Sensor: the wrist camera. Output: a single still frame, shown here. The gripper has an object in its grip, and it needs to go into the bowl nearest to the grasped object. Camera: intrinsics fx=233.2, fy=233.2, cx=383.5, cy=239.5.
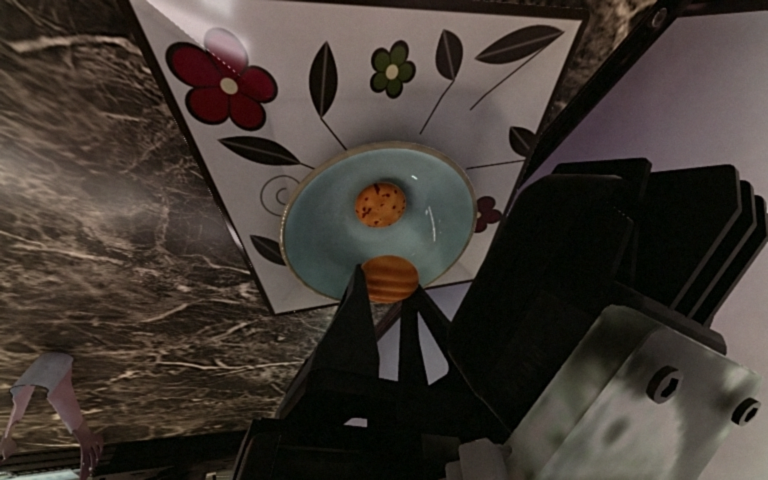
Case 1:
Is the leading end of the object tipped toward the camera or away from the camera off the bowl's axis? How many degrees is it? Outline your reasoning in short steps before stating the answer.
If it were straight, the object would be seen about 50° from end-on
It's seen about 47° from end-on
Its rear end leans 50 - 47 = 3° toward the camera, so its leading end points away from the camera
Final answer: away, 3°

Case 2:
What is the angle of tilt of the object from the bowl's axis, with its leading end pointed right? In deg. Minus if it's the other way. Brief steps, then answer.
Leading end at [387, 276]
10 mm back along its center line: [388, 288]
If it were straight, that would be at [391, 288]
The difference has a component of 3.1 px left
At about 1.64 px/mm, that's 3.1 / 1.64 = 1.9 mm
Its rear end leans asin(1.9 / 10) = 11° that way, so its leading end points right
Final answer: 11

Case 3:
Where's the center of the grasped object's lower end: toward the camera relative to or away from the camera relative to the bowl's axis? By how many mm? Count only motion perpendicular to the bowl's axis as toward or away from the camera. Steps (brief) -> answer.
Leading end at [387, 276], bowl at [384, 243]
Gap along the axis ≈ 12.0 mm
Pushed straight in, it lands at [383, 263]
Its miss has a component of 18.4 px away from the camera
Scale that way ≈ 1.08 px/mm
Offset = 18.4 / 1.08 = 17.0 mm
Final answer: away, 17.0 mm

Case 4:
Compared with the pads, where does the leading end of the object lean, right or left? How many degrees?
0°
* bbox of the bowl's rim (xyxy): [284, 148, 471, 302]
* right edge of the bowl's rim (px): [471, 213]
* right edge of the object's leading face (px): [417, 270]
